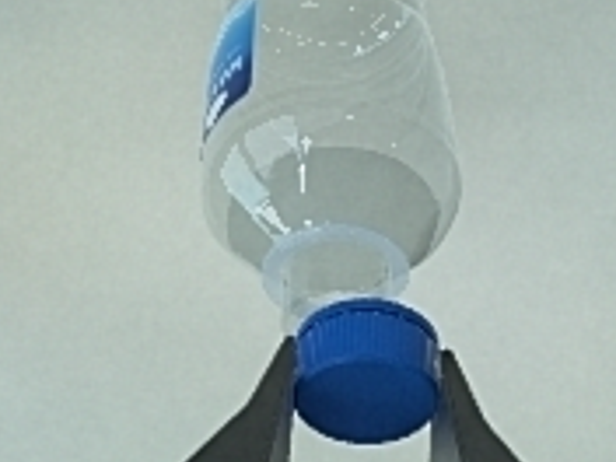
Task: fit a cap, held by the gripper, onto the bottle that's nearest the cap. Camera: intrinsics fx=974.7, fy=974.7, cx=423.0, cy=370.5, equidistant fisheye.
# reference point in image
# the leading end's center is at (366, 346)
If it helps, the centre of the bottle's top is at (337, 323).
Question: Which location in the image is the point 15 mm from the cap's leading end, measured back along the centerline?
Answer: (366, 404)
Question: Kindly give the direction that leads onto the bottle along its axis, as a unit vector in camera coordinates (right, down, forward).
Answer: [-0.09, -0.82, 0.56]
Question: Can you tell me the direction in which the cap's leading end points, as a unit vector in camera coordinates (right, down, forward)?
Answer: [-0.03, -0.78, 0.63]
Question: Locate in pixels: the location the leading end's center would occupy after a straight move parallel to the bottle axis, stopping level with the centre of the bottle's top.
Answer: (365, 330)
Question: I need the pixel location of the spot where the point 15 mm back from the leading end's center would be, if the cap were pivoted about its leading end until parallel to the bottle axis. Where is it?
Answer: (371, 407)
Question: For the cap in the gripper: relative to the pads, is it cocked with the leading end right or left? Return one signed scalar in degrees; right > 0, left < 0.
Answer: -2
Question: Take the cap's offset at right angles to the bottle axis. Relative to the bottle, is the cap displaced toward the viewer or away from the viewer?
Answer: Away from the viewer
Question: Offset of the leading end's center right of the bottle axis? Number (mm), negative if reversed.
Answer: 5.7
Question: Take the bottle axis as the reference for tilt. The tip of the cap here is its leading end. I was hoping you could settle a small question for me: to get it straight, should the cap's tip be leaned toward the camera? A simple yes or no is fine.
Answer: Yes
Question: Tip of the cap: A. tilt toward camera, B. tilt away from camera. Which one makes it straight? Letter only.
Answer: A
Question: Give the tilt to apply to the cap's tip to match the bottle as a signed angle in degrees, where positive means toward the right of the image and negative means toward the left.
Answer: -4°
